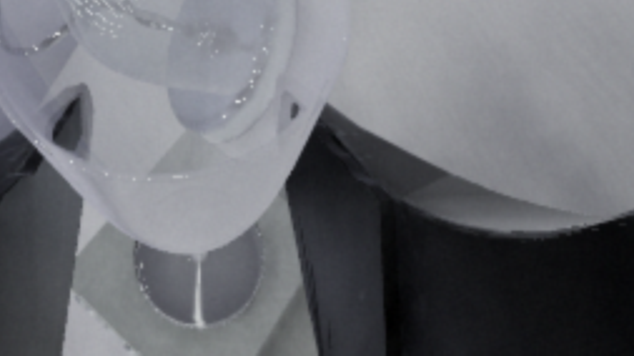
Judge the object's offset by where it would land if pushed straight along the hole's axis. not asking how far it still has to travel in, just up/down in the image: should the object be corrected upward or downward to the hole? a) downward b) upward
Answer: b
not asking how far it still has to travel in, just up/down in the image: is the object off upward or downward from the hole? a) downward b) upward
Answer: a
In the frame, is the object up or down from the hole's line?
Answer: It's down from the line in the frame.
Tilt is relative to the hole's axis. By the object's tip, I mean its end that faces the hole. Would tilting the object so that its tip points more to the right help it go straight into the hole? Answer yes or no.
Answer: no
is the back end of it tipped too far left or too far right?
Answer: left
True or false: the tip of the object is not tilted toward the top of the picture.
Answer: False
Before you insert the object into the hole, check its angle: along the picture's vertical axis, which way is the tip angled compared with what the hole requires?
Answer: Up
